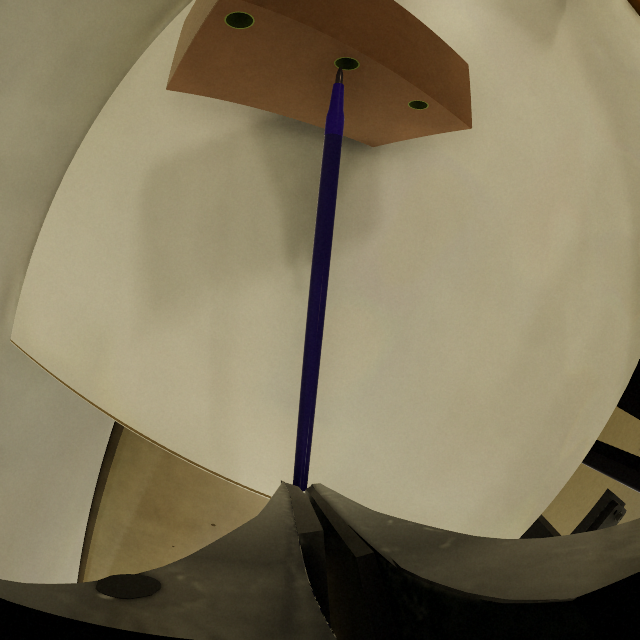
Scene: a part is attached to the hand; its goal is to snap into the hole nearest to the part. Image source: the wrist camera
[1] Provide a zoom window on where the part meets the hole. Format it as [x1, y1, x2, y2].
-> [240, 40, 410, 210]
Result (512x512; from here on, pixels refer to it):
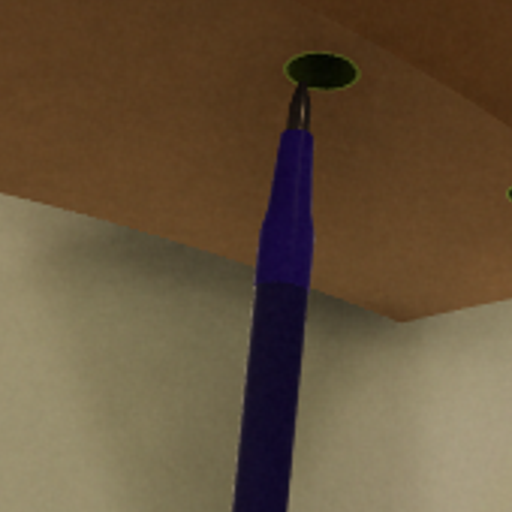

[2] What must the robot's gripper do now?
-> Move the part 0.15 cm to the right and 0.20 cm further from the camera. Then slide it straight in.

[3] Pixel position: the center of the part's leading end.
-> (302, 82)

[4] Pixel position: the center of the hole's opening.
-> (321, 71)

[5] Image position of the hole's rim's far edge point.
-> (320, 89)

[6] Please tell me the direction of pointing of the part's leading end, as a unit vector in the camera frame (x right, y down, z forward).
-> [0.10, -0.97, -0.20]

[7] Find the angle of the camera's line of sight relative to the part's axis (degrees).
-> 56.6

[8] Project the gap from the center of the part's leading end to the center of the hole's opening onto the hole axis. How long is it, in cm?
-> 0.27 cm

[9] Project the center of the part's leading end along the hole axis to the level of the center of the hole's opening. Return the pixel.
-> (304, 57)

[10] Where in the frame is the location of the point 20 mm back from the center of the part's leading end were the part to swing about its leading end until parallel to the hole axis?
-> (286, 297)
